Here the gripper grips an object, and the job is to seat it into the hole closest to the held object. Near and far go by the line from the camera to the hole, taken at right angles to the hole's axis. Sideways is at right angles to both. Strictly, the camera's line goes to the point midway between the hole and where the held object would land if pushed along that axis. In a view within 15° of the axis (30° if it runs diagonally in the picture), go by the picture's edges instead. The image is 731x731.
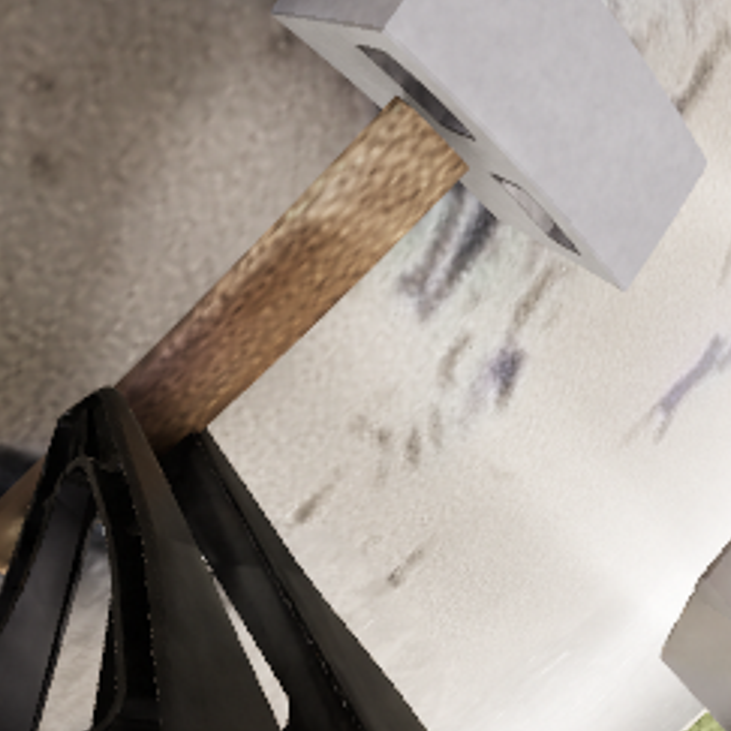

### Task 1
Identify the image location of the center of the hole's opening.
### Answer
(419, 92)
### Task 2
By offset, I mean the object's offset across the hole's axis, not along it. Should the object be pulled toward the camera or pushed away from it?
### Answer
pulled
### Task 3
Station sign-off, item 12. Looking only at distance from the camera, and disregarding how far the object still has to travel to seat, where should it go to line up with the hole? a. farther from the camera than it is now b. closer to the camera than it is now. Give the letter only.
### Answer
b
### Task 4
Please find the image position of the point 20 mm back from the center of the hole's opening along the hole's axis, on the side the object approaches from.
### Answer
(337, 206)
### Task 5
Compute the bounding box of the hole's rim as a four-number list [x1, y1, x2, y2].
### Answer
[365, 50, 467, 134]
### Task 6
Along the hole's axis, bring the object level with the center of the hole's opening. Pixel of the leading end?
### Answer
(443, 119)
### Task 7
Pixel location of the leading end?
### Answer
(435, 131)
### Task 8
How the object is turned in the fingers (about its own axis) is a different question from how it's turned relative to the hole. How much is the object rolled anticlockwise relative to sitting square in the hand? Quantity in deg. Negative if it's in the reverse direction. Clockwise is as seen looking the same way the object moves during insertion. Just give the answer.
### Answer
+13
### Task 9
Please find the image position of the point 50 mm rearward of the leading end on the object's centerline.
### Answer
(210, 359)
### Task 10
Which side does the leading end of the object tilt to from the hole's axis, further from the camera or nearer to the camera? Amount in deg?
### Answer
Nearer, 9 degrees
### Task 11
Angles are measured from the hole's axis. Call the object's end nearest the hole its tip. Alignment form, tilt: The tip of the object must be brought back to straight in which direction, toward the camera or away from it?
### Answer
The tip must be brought back 9° away from the camera.
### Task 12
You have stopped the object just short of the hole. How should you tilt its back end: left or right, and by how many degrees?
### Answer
Right, 8°
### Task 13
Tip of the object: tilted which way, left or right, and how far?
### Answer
8° to the right
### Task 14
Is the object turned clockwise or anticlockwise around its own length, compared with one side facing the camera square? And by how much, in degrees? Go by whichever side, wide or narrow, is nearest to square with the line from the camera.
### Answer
Clockwise, 30 degrees
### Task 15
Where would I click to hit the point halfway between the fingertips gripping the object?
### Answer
(130, 416)
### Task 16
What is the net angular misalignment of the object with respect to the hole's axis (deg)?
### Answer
12 degrees
